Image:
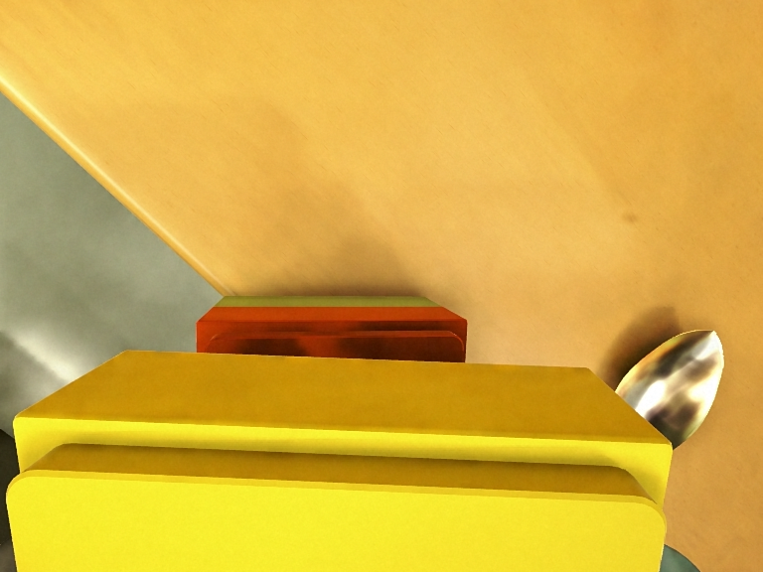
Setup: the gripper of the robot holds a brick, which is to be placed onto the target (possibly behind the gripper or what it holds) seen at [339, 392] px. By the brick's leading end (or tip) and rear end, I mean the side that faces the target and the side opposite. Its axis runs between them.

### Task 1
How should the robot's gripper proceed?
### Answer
Tilt the brick's rear end 13 deg right, pivoting on its leading end. Move the brick 0.7 mm right and 4.2 mm farther from the camera. Then guide it straight on.

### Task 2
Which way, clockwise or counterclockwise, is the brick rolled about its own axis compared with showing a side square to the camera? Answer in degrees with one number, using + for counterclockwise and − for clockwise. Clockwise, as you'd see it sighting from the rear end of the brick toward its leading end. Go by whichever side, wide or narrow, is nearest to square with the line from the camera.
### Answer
7
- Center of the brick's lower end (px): (352, 461)
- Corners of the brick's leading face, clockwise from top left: (124, 348), (589, 366), (563, 566), (142, 546)
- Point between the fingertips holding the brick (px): (363, 359)
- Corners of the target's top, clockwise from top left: (202, 336), (465, 333), (459, 442), (204, 456)
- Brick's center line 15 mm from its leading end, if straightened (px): (368, 530)
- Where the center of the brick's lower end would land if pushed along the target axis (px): (332, 376)
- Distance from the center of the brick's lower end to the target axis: 4.3 mm
